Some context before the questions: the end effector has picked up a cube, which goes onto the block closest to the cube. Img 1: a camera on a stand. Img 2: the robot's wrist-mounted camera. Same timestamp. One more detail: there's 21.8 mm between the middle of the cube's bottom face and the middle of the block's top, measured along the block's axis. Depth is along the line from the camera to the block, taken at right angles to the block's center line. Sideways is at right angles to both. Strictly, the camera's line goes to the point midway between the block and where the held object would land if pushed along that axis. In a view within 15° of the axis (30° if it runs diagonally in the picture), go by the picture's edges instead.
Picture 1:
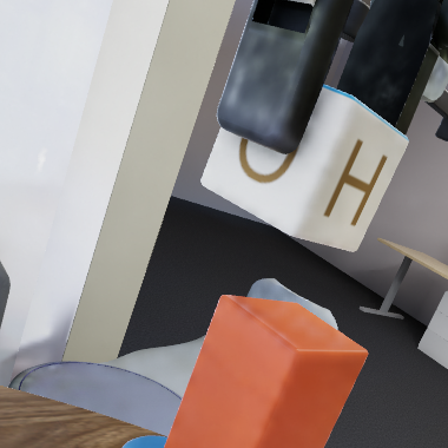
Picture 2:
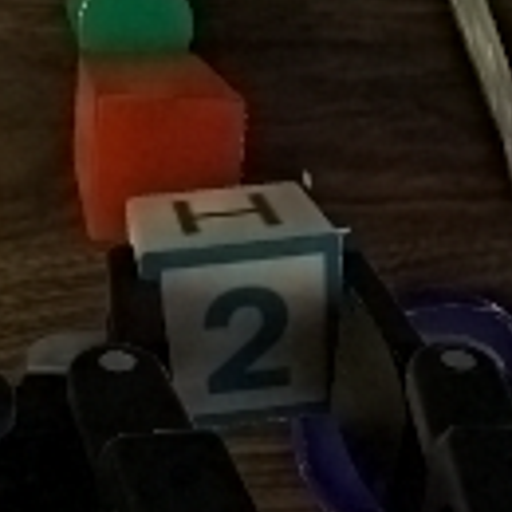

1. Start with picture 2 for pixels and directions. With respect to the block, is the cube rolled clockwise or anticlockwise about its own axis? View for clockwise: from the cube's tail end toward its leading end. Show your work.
Across its leading end, its midline runs from (132, 278) to (300, 260)
Matched to the block, that would run from (132, 266) to (300, 272)
So it's rolled about 8° anticlockwise
Answer: anticlockwise
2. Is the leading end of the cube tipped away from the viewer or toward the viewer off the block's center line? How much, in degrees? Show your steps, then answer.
Leading end at (217, 269)
30 mm back along its center line: (245, 337)
If it were straight, that would be at (252, 339)
The difference has a component of 5.1 px toward the viewer
At about 5.81 px/mm, that's 5.1 / 5.81 = 0.9 mm
Its tail end leans asin(0.9 / 30) = 2° that way, so its leading end points away from the viewer
Answer: away, 2 degrees
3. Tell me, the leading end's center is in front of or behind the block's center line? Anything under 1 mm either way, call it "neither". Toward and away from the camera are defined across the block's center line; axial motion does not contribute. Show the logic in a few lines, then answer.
Picture 2: leading end at (217, 269), block at (167, 171)
Picture 1: leading end at (280, 220), block at (297, 322)
Let g be the gap along the axis, d the offset away from picture 2's camera, and s the offset to the right in picture 2
s ≈ -0.2 mm
In picture 2 it looks 19.6 mm out along the axis: 0.3 g + 0.95 d = 19.6
In picture 1 it looks 21.5 mm out along the axis: 0.96 g + 0.04 d - 0.27 s = 21.5
Solving: g = 21.8 mm, d = 13.8 mm
Answer: behind
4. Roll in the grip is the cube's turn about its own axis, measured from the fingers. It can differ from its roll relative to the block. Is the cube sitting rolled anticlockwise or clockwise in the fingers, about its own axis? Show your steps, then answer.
Across its leading end, its midline runs from (132, 278) to (300, 260)
Square in the fingers, that would run from (132, 267) to (300, 271)
So it's rolled about 8° anticlockwise
Answer: anticlockwise
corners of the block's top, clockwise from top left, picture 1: (219, 292), (297, 301), (372, 351), (297, 350)
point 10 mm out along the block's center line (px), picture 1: (312, 287)
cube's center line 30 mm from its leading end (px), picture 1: (332, 100)
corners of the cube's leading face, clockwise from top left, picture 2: (125, 196), (297, 179), (302, 337), (139, 355)
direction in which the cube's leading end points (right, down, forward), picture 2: [-0.02, -0.28, 0.96]
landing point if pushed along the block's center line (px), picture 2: (197, 230)
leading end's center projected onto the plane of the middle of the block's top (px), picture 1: (249, 299)
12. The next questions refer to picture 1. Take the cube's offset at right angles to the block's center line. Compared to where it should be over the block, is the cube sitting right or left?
left
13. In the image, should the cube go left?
No
